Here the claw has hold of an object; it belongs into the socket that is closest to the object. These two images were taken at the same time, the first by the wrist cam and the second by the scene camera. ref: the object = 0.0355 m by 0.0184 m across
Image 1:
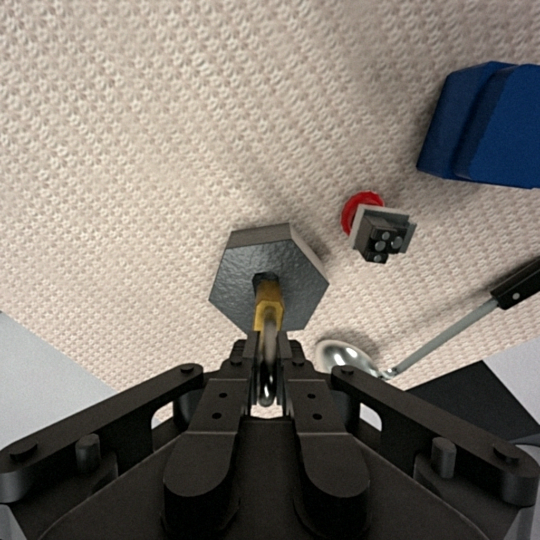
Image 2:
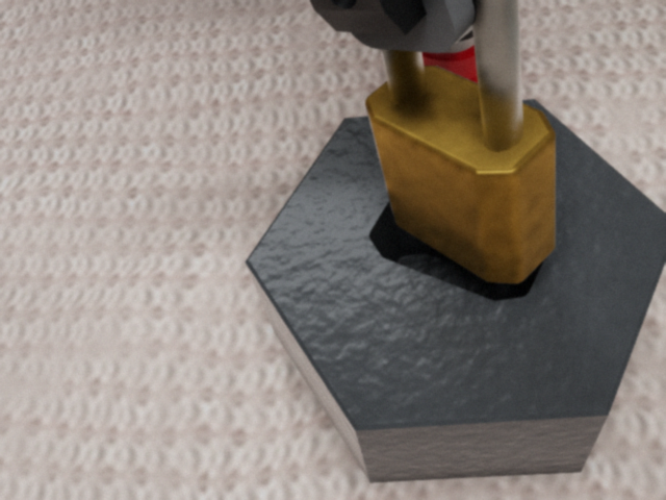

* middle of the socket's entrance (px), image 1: [267, 292]
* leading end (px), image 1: [267, 302]
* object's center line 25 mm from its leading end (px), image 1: [267, 319]
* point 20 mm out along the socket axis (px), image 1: [267, 308]
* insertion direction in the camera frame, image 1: [0.01, -0.48, 0.88]
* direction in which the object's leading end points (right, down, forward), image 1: [-0.01, -0.35, 0.94]
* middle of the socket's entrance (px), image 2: [456, 242]
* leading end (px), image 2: [469, 227]
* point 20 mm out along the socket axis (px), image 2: [457, 186]
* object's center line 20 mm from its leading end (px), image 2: [460, 159]
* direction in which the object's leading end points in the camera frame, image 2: [0.22, 0.62, 0.75]
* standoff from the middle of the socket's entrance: 8.1 mm
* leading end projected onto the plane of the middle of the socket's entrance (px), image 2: [468, 248]
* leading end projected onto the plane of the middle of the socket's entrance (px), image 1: [267, 296]

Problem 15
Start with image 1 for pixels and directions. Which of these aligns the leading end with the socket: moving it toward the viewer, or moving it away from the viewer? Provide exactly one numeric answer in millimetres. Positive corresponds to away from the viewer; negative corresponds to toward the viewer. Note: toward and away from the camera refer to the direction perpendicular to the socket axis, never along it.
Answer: -3.0

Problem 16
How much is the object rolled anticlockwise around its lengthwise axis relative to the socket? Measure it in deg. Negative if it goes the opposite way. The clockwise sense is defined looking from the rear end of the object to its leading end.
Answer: -16.9

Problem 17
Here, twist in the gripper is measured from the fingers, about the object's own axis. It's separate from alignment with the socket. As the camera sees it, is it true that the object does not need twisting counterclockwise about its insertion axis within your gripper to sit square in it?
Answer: No

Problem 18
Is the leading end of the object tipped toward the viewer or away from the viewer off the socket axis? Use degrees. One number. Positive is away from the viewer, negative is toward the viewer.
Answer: +8.0

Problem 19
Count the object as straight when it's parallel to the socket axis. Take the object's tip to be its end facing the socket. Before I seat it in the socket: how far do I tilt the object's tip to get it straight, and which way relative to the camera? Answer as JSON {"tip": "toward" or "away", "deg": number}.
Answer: {"tip": "toward", "deg": 8.0}

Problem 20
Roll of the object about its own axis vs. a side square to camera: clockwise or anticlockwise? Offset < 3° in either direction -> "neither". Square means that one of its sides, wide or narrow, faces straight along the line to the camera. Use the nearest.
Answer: clockwise

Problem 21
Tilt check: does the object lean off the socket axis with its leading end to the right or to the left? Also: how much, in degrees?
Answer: 0.7° left

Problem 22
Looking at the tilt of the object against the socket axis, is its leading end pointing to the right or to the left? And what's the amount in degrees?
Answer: 0.7° left
